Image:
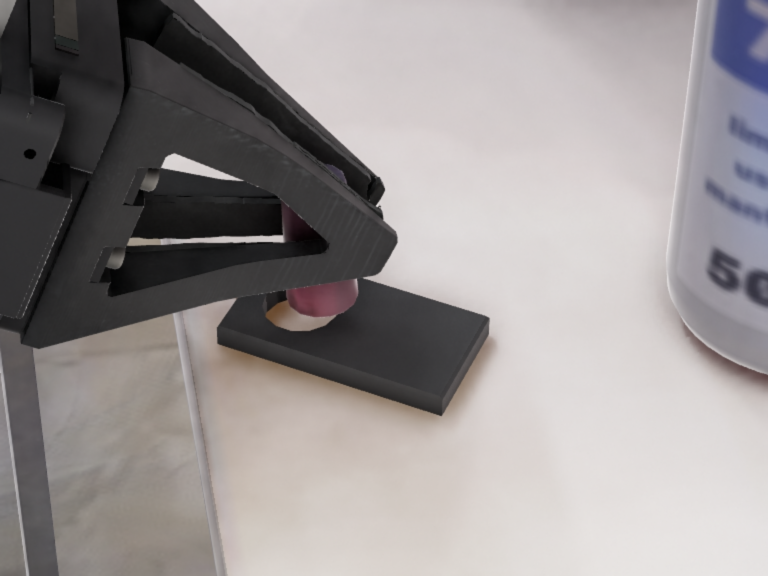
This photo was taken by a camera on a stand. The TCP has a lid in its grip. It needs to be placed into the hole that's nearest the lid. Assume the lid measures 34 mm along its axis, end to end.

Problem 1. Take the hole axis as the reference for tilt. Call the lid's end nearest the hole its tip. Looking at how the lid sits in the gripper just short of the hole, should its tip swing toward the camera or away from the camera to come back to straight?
Its tip should swing 7° away from the camera.
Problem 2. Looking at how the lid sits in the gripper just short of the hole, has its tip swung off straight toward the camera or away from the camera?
Its tip has swung 7° toward the camera.
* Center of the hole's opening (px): x=301, y=305
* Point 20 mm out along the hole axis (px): x=300, y=242
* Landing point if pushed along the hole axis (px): x=322, y=321
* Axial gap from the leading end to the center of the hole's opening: 7.4 mm
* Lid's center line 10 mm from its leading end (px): x=319, y=263
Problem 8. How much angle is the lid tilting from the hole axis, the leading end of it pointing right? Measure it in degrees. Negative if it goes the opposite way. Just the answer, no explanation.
+4
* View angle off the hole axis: 46°
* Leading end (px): x=322, y=299
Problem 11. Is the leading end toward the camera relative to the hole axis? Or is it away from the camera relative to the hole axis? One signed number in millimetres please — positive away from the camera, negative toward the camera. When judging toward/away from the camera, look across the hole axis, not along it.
-5.7
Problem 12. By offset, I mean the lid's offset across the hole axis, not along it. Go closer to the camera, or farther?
Farther.
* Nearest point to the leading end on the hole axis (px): x=300, y=282
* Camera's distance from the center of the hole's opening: 58.5 cm
